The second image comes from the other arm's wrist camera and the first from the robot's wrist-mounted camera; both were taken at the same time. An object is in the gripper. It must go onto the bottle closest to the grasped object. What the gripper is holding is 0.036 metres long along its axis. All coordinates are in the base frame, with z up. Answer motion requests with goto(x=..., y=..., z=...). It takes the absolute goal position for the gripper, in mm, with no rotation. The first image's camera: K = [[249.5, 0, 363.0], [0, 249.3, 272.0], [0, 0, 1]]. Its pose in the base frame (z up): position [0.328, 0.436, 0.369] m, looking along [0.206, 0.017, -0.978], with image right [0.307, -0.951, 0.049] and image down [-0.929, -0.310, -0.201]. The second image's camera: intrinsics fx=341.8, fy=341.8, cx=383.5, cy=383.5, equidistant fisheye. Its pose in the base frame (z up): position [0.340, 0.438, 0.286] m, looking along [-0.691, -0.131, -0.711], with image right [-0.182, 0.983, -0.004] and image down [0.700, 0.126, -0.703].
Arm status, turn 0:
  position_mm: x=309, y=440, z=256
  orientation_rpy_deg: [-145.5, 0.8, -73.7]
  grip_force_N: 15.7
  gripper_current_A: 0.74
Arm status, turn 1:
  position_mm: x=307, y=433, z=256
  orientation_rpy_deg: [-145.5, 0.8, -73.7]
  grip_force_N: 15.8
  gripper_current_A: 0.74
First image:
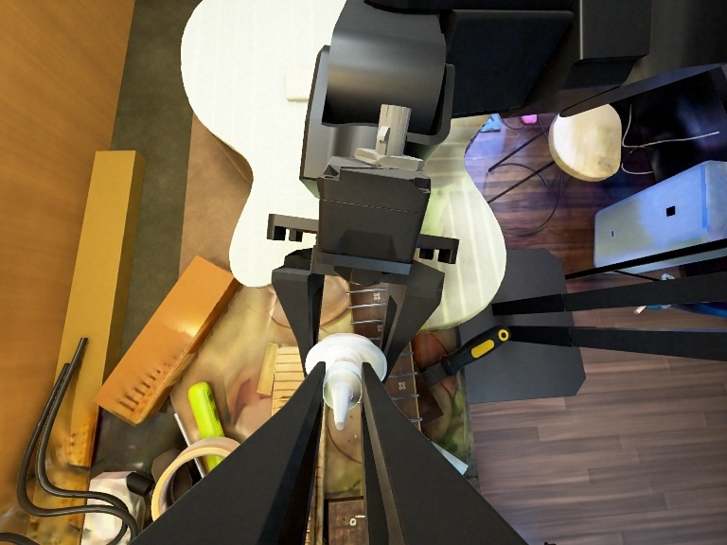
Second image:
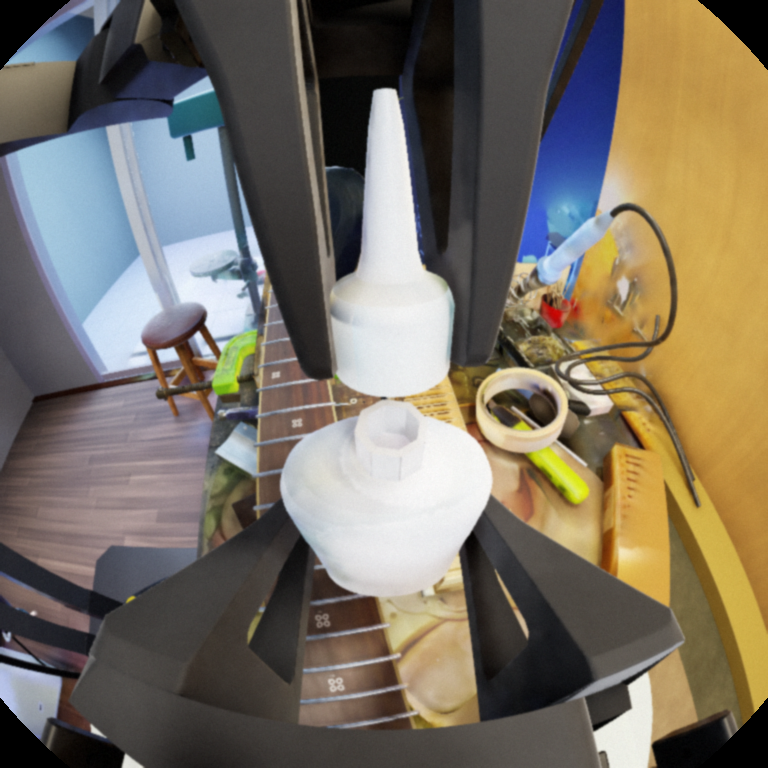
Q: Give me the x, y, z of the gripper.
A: x=307, y=433, z=256
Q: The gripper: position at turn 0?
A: x=309, y=440, z=256
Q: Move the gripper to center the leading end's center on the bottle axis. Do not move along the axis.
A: goto(x=309, y=433, z=256)
